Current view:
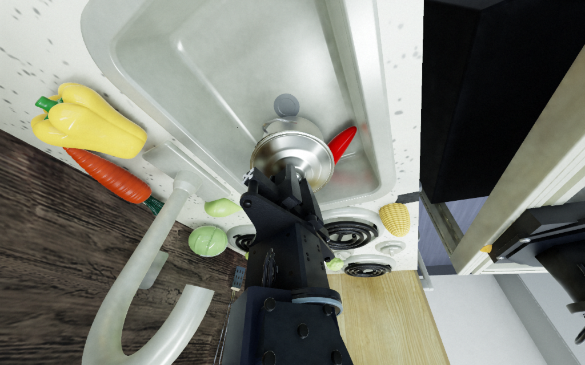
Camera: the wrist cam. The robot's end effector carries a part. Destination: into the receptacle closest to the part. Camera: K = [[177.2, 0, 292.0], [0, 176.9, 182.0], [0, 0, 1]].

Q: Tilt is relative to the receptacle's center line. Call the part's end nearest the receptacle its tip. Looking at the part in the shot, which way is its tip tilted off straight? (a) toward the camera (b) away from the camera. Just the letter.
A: b
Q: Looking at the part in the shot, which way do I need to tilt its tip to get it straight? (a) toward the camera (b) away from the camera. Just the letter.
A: a
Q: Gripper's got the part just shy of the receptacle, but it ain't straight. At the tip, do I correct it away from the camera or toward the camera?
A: Toward
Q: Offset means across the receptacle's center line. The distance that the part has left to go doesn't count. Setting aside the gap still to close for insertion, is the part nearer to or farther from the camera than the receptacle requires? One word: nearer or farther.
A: farther
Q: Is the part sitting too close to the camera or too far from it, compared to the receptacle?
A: Too far
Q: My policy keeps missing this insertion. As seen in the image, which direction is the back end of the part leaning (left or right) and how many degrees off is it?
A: Right, 3 degrees
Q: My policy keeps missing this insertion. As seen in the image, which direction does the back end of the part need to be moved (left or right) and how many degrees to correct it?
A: Left, 3 degrees
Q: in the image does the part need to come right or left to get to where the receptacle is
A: left
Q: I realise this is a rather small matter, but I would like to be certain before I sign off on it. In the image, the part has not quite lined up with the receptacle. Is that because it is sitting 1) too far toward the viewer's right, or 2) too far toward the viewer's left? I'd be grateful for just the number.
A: 1
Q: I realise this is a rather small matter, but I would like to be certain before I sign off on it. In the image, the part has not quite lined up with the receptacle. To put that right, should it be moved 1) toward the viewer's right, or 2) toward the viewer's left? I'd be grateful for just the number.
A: 2
